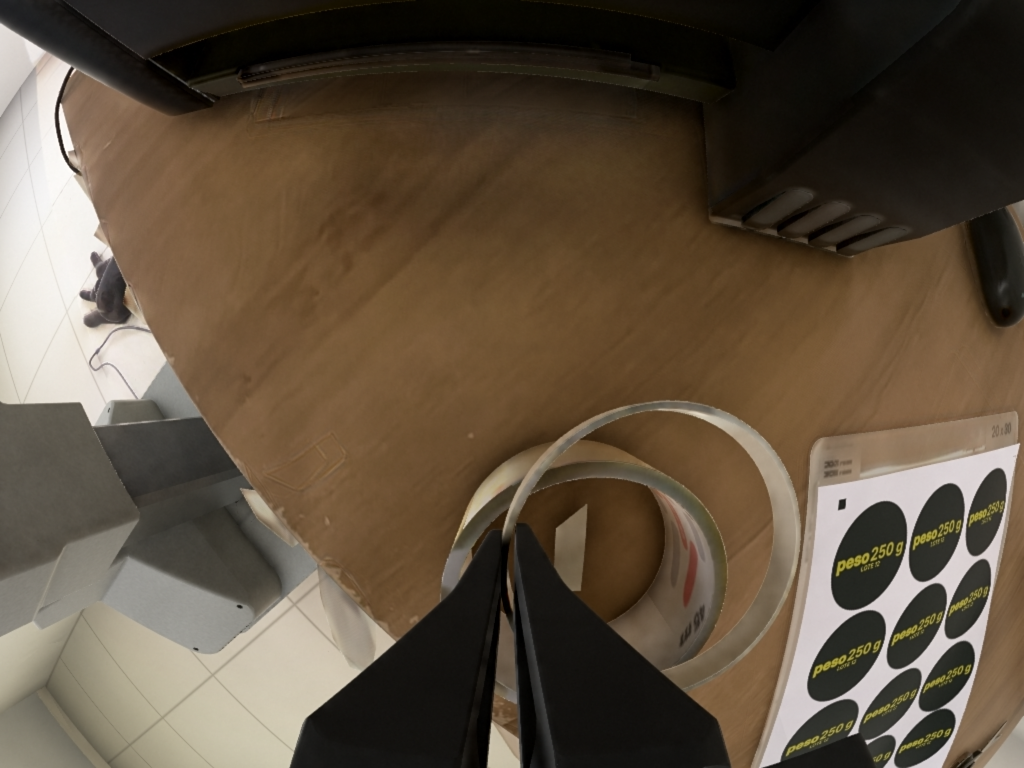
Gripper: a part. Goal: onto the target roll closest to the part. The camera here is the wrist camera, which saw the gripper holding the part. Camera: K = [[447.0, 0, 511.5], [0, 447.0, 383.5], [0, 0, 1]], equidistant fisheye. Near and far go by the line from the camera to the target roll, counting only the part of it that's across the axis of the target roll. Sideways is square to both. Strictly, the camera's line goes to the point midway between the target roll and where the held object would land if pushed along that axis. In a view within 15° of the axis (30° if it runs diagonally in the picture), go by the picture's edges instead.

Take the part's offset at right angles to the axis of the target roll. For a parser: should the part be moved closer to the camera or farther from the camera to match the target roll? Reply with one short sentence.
It should be moved farther from the camera.

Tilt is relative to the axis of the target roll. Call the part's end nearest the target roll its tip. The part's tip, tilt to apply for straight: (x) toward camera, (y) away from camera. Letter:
x

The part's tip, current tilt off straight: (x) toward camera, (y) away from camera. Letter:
y

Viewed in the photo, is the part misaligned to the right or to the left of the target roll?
Right
